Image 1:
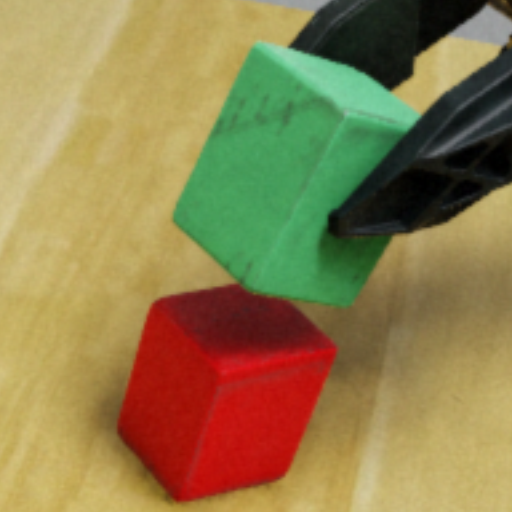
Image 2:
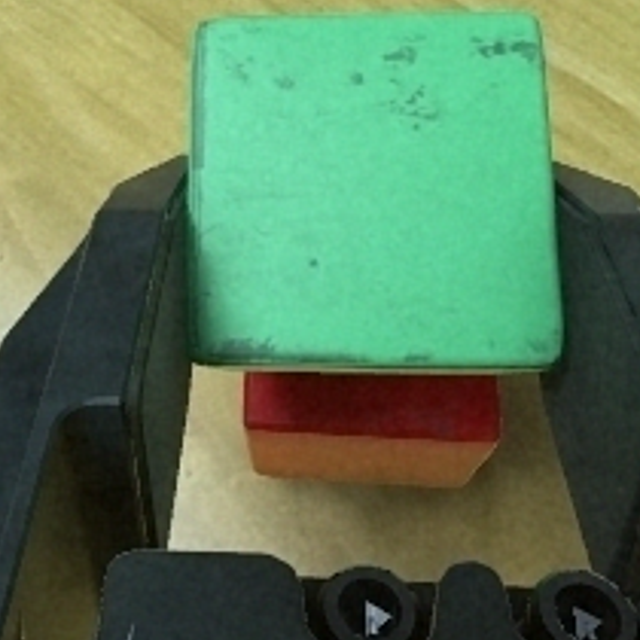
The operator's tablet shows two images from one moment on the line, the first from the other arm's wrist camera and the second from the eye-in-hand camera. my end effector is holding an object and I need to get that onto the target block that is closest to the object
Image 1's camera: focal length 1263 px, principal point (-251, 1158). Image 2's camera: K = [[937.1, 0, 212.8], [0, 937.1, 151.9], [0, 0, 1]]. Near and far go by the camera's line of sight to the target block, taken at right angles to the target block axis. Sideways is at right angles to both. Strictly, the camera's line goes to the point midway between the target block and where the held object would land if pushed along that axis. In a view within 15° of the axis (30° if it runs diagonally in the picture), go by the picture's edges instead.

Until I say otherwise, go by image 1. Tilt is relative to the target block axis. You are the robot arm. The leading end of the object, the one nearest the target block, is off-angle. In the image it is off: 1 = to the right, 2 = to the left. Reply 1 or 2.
2

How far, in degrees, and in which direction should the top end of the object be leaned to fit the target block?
11° to the left

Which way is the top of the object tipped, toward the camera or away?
away

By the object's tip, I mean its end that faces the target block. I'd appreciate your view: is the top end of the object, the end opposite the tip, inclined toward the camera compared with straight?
No

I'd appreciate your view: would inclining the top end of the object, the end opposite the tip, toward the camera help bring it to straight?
Yes

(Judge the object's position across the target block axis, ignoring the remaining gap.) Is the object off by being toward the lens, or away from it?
Toward the lens, 6.4 mm.

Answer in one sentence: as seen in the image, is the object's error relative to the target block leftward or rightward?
Its error is leftward.
